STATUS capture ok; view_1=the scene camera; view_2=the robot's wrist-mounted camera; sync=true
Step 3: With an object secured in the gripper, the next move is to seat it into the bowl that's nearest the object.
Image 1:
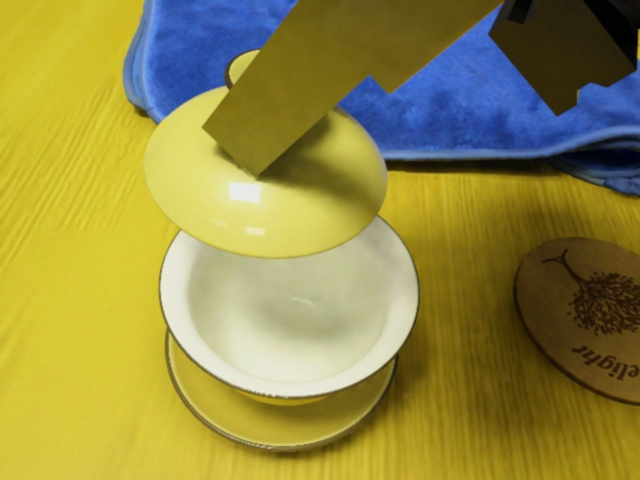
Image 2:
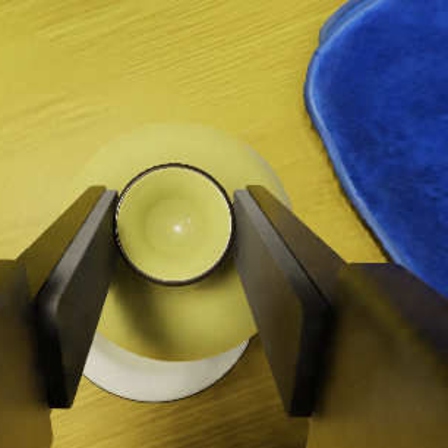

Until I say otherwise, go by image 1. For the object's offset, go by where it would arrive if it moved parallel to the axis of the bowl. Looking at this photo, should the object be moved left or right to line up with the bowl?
It should be moved right.
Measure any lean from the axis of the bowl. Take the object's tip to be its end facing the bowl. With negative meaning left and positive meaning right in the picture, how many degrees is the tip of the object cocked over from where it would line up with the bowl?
-3.0°
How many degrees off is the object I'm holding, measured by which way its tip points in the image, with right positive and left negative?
-3.0°
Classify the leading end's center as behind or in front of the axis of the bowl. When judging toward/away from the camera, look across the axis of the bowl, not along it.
Behind
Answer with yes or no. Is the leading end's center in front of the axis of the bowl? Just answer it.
No
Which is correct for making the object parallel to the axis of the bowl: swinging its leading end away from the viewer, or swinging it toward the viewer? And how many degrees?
0.6° toward
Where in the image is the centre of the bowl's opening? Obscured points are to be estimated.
(292, 273)
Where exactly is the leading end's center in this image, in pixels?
(269, 164)
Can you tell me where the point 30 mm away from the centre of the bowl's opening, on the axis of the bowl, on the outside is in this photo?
(297, 216)
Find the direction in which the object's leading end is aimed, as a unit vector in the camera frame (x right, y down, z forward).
[-0.15, 0.63, 0.77]
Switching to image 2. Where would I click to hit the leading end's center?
(174, 234)
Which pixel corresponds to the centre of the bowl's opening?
(152, 282)
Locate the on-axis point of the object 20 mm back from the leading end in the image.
(173, 227)
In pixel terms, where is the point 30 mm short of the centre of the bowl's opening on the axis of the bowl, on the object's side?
(144, 282)
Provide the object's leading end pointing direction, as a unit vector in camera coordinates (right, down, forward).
[0.06, 0.18, 0.98]
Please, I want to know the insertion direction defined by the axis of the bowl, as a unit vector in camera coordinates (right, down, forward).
[0.08, 0.23, 0.97]
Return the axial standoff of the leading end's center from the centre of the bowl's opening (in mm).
36.7
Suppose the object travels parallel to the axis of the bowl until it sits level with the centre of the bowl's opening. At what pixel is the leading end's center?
(176, 245)
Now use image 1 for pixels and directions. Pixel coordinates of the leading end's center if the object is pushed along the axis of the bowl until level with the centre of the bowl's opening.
(267, 238)
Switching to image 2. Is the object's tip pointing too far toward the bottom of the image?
No
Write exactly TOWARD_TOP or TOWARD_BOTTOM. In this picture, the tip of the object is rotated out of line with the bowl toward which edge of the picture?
TOWARD_TOP
